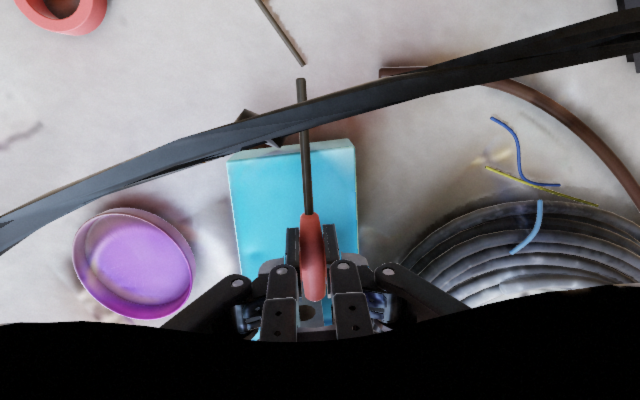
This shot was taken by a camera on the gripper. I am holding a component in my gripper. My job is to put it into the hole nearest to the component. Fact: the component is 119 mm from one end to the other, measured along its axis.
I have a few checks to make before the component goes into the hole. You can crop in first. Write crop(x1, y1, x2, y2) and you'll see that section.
crop(230, 220, 370, 360)
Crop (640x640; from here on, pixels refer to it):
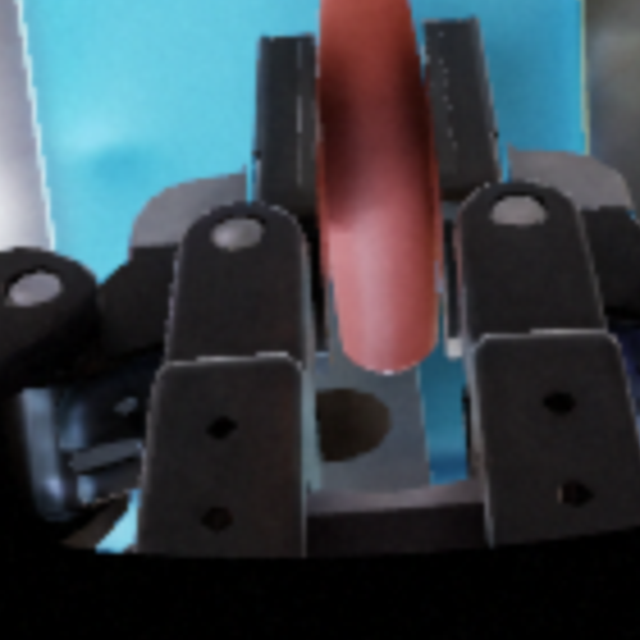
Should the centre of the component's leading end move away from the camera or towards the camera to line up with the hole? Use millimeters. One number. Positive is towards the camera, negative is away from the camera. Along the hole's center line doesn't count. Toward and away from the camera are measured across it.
-3.2
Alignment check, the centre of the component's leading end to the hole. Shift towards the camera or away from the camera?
Away
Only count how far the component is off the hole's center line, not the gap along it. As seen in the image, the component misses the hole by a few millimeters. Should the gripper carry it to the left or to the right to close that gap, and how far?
To the left, 7.9 mm
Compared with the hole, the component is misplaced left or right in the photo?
Right
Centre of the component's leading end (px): (390, 353)
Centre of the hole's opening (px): (333, 424)
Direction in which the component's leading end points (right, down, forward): [0.06, 0.95, 0.31]
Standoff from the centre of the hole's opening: 11.9 mm
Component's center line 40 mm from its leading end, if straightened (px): (368, 61)
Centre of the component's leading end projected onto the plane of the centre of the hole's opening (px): (396, 433)
